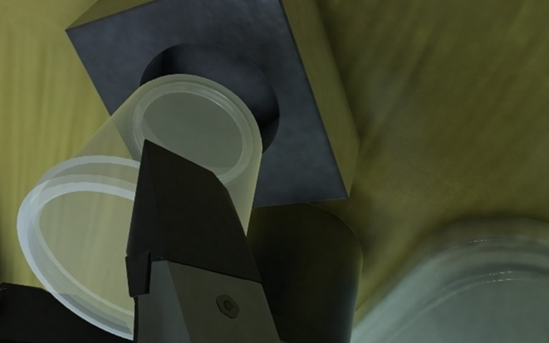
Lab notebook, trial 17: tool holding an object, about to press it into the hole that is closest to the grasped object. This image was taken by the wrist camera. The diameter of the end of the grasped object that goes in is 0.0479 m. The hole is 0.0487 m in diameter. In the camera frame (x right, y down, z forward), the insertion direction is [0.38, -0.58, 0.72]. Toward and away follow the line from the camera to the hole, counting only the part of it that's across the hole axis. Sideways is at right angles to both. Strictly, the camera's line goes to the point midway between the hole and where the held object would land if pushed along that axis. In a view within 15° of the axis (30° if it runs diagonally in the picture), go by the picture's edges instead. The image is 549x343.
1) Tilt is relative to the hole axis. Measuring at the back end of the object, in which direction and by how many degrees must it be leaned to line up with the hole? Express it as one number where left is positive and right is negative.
+1.6°
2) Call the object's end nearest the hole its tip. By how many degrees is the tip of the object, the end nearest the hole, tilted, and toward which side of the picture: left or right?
1.6° to the left
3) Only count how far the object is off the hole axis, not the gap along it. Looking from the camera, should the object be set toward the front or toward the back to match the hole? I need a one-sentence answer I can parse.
It should be set toward the back.
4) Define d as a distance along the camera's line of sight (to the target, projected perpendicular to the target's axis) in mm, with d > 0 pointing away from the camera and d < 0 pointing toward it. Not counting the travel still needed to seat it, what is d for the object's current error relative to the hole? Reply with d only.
-2
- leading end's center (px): [192, 133]
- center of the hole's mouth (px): [206, 108]
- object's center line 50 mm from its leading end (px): [132, 248]
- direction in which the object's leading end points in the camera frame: [0.35, -0.60, 0.72]
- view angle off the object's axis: 39.7°
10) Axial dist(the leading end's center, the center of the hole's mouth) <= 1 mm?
no
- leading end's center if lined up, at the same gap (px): [189, 138]
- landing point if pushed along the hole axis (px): [209, 104]
